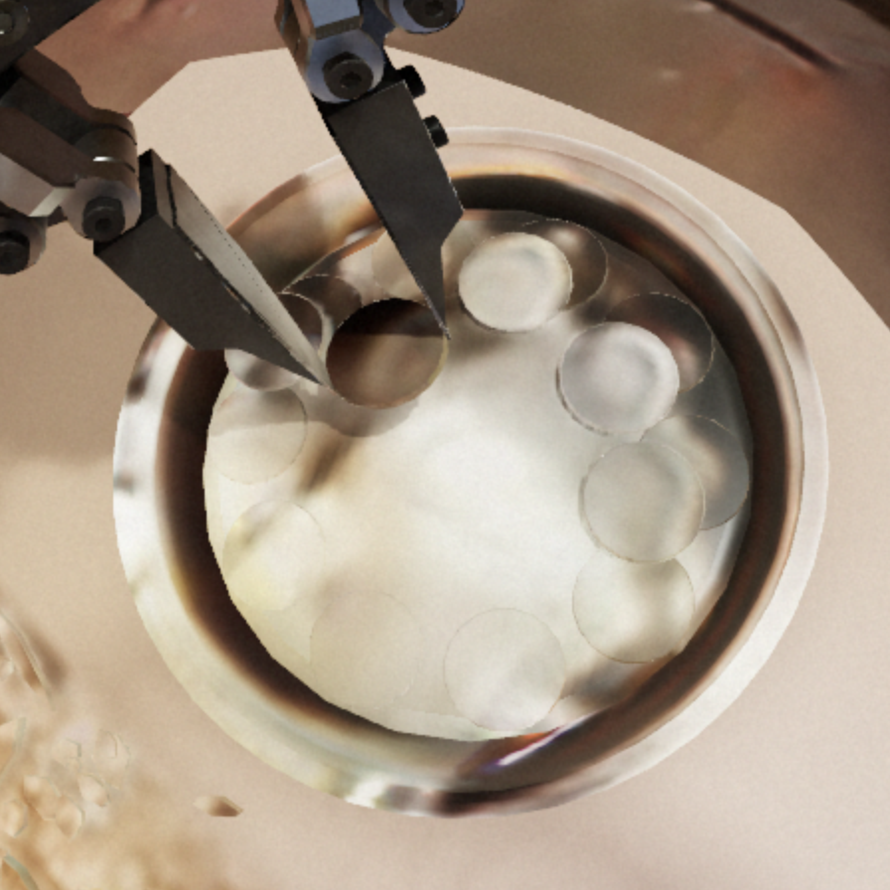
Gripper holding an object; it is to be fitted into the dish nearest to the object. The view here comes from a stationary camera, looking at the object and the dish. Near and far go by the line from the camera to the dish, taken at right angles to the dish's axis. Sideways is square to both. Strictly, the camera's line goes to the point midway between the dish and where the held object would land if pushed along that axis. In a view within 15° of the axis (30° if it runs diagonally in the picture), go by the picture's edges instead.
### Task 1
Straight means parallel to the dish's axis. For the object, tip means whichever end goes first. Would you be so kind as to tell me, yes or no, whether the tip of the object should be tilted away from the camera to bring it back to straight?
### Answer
Yes
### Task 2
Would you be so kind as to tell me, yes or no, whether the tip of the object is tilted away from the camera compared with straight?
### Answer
No
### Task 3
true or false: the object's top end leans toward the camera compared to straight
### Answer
false
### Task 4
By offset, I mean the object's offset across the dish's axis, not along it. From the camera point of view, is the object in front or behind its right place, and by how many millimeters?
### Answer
Behind, 18 mm
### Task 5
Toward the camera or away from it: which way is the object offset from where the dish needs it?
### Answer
Away
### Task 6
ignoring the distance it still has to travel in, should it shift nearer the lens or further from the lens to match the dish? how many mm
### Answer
nearer the lens, 18 mm
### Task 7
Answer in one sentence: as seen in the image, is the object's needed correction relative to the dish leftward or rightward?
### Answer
Its needed correction is rightward.
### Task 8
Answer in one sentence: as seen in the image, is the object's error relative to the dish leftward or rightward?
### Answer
Its error is leftward.
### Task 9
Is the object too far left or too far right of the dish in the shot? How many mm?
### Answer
Left, 3 mm
